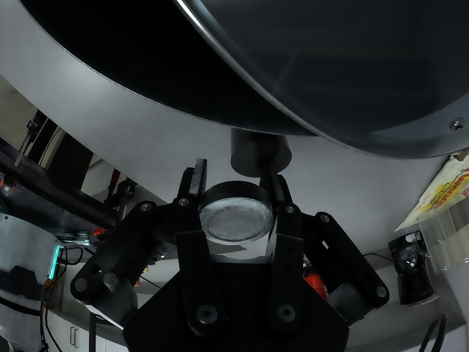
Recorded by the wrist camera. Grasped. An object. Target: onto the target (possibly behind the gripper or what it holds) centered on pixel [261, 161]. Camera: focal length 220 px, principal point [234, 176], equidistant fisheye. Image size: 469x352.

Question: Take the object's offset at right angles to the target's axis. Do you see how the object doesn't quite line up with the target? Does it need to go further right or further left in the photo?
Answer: It needs to go further right.
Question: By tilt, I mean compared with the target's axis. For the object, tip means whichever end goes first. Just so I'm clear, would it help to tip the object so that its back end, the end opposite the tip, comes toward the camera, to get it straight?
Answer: No
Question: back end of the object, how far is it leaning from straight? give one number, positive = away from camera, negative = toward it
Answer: -15.4°
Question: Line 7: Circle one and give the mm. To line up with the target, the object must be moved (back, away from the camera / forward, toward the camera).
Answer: Back, away from the camera, 3 mm
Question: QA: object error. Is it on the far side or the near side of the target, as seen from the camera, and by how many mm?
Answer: Near side, 3 mm
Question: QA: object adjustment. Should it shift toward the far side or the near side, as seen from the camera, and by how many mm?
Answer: Far side, 3 mm
